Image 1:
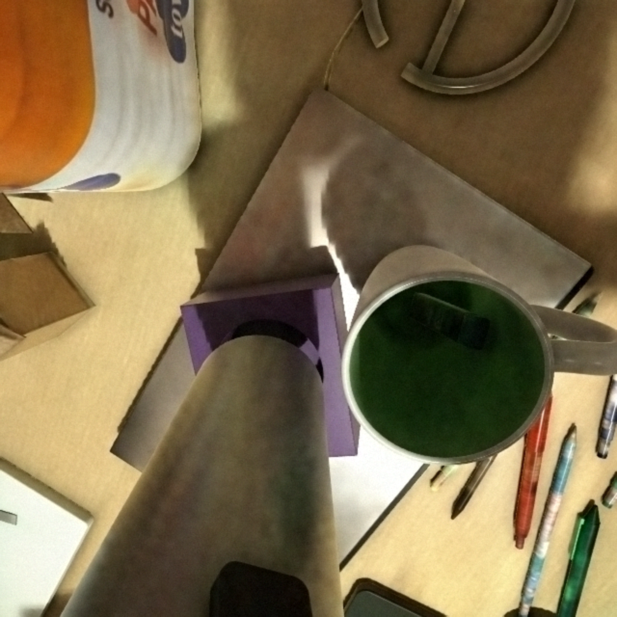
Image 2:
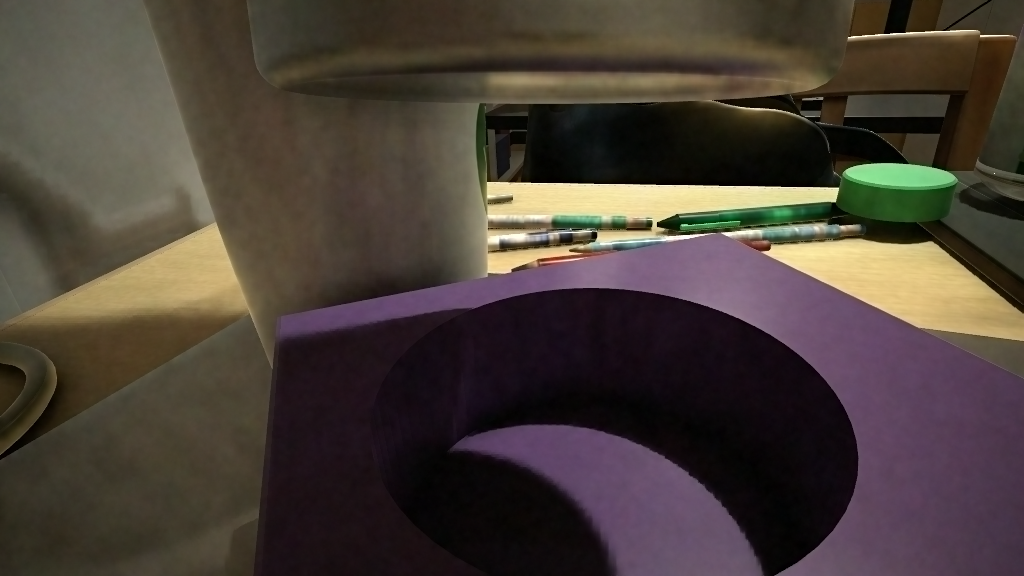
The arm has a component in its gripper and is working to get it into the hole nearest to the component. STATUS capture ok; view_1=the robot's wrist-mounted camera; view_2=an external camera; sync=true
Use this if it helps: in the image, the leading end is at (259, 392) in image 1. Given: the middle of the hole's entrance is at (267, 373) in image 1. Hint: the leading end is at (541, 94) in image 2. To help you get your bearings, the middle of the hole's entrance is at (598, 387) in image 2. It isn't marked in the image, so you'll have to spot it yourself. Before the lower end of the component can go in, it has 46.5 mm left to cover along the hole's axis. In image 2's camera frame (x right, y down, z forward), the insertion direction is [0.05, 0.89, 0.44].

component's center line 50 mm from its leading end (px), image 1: (248, 444)
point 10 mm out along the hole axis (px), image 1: (264, 378)
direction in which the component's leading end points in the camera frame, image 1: [0.01, -0.32, 0.95]
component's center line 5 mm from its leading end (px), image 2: (541, 56)
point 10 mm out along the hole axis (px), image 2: (599, 336)
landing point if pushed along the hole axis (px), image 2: (547, 369)
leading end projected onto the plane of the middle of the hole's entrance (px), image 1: (278, 363)

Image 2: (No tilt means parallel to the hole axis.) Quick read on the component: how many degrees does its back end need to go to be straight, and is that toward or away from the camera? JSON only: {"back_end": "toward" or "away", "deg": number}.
{"back_end": "toward", "deg": 10}

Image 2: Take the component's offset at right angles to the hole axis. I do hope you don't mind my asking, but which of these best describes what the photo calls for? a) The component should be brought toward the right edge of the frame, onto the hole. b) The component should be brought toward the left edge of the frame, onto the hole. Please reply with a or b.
a

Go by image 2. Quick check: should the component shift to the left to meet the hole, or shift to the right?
It should shift to the right.

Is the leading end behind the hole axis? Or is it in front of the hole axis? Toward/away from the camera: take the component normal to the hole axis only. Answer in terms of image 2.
behind

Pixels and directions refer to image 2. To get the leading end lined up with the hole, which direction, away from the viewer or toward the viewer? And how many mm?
toward, 4.9 mm

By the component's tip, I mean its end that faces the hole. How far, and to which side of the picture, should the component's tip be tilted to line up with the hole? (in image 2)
2° to the right

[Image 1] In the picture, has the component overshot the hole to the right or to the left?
It has overshot to the right.

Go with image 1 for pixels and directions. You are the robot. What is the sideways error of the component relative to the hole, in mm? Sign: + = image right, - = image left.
+7.1 mm
